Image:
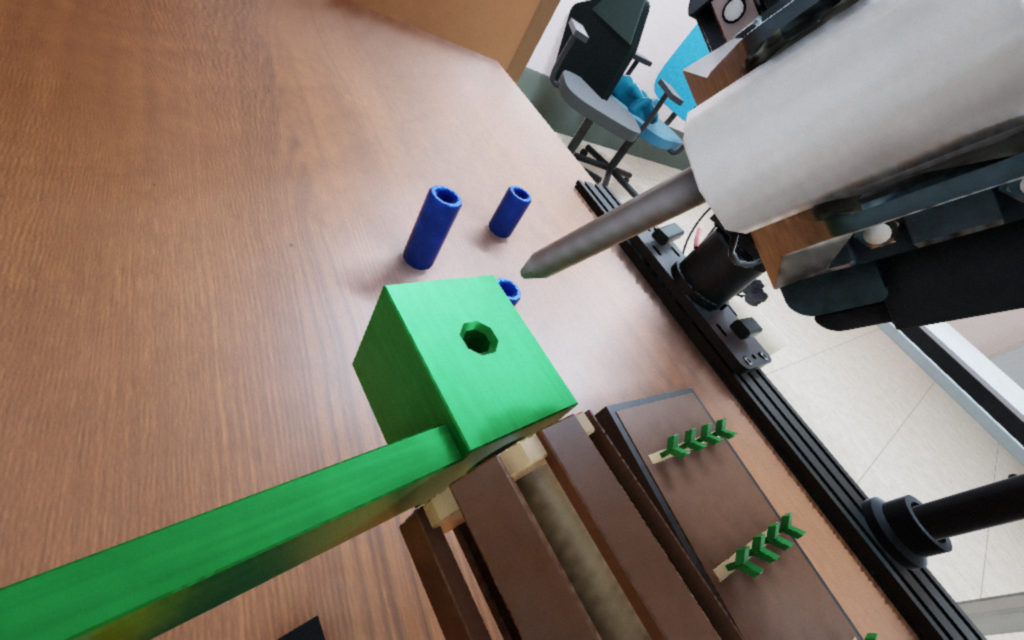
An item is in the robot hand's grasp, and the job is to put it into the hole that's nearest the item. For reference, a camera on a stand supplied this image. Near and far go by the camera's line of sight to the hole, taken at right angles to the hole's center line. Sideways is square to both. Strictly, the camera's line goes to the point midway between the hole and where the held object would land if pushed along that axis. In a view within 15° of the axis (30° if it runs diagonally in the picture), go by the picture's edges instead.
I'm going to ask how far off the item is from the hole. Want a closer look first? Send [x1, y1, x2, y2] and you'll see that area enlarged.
[390, 50, 810, 470]
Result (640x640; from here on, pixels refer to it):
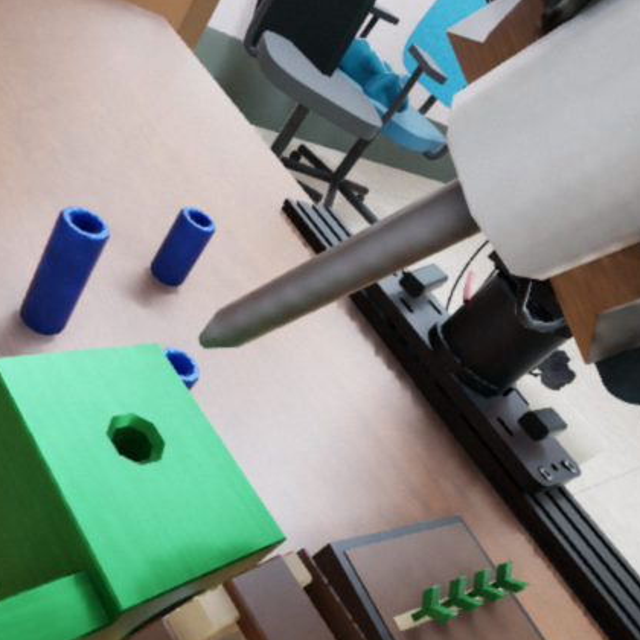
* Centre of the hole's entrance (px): [136, 438]
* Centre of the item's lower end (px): [202, 341]
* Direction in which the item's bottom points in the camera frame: [-0.66, 0.27, 0.70]
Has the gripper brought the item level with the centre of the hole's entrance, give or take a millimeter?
No
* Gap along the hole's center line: 19.5 mm
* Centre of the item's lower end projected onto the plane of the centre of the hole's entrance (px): [130, 444]
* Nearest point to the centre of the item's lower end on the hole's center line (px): [208, 336]
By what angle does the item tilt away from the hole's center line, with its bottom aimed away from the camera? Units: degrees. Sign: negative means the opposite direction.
10.4
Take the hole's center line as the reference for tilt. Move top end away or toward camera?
away
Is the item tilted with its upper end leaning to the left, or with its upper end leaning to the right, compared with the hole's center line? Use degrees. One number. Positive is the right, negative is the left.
20.7
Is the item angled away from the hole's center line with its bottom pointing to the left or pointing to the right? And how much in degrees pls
Left, 20.7°
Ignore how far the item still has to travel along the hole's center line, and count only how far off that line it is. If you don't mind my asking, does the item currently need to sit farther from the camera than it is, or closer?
farther
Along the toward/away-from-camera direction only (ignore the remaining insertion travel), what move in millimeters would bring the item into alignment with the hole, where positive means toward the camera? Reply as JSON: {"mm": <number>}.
{"mm": -1.6}
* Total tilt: 23.1°
